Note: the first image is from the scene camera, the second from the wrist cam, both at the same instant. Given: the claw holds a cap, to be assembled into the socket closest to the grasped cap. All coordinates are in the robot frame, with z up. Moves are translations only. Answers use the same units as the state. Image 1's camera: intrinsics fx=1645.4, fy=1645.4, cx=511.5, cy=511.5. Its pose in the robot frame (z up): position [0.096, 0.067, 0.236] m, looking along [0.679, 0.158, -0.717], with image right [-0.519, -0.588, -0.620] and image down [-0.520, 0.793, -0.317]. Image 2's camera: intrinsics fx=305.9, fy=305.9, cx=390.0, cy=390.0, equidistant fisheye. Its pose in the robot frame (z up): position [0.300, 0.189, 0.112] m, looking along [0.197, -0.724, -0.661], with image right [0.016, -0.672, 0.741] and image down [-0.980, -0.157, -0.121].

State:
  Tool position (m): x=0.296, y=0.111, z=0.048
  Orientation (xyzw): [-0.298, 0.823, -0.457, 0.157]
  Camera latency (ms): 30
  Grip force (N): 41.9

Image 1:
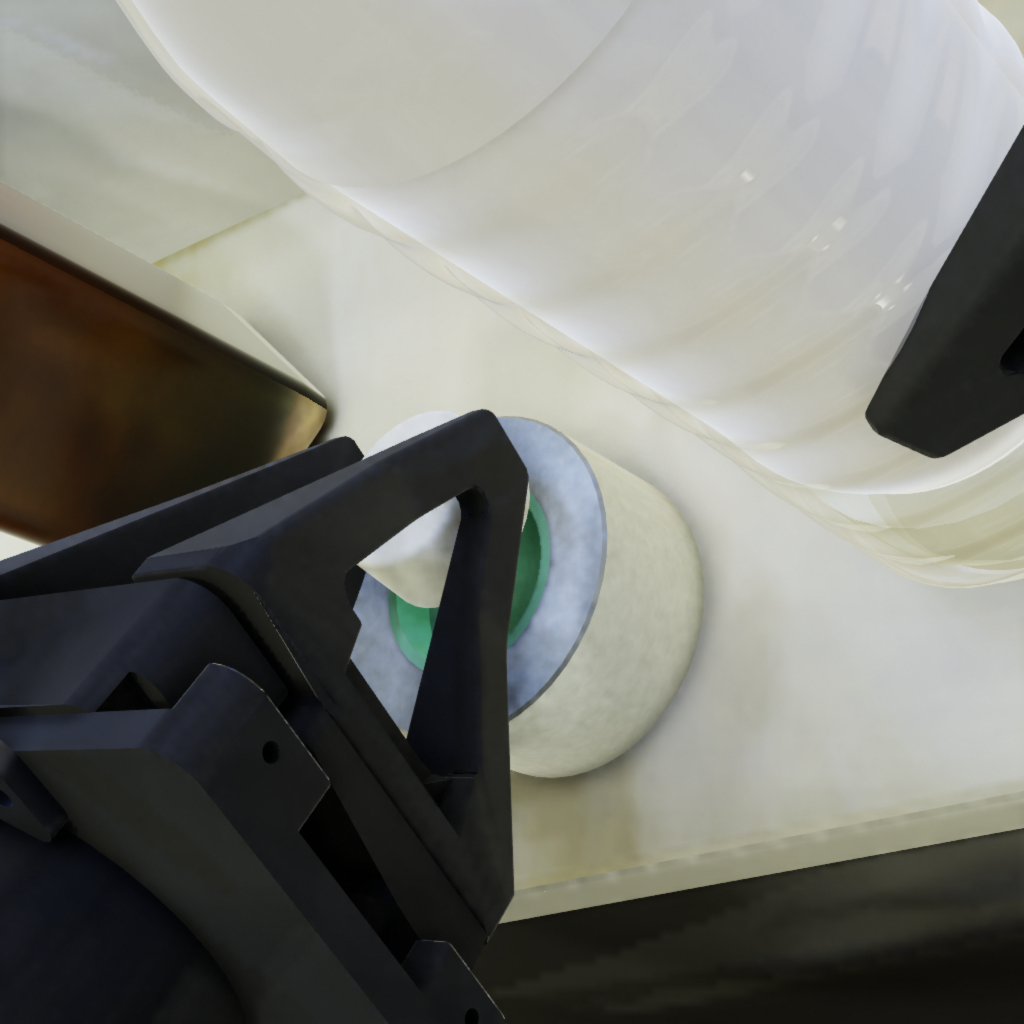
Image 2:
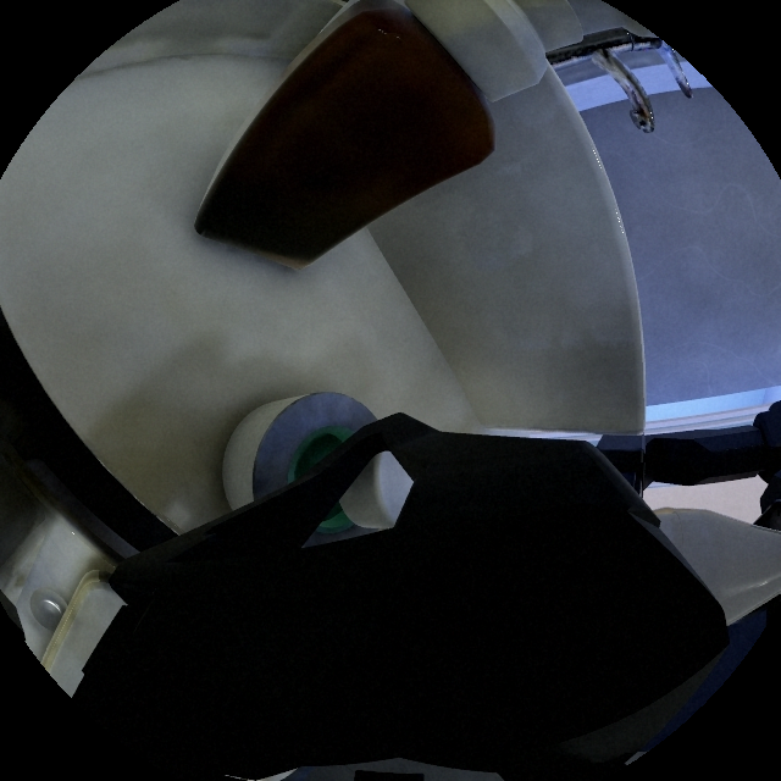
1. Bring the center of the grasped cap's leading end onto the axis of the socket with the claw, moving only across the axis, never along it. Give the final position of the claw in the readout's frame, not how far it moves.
x=0.296, y=0.118, z=0.048
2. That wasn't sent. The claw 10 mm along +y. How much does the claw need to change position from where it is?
x=0.000, y=0.010, z=0.000
